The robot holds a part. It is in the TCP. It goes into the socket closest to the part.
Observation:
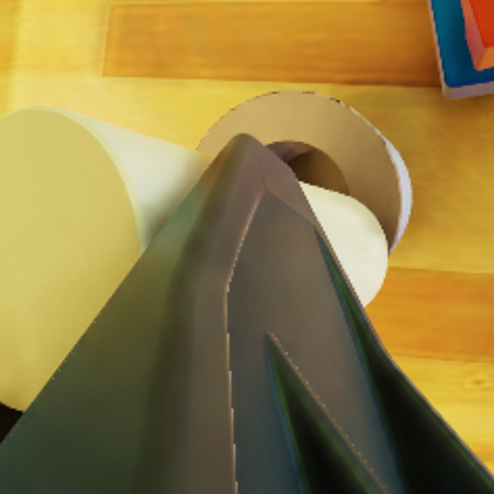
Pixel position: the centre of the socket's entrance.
(287, 203)

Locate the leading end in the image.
(324, 257)

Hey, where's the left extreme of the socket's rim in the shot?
(227, 203)

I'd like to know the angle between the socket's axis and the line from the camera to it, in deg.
14

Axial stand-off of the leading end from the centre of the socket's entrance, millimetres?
Hard to tell when looking along the axis: probably 0 to 8 mm. A look from the side would settle it.

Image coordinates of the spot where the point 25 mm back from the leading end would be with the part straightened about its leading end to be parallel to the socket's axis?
(300, 273)

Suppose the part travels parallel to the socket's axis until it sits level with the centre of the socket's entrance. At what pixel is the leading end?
(328, 254)

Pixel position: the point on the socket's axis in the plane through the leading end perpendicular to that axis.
(281, 204)

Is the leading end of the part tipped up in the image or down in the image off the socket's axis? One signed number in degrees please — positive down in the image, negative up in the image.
6

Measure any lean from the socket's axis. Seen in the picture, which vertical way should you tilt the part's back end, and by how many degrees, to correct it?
Down, 6°

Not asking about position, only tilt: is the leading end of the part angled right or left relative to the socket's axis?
Right

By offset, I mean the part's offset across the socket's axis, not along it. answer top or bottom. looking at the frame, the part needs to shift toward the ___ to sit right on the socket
top
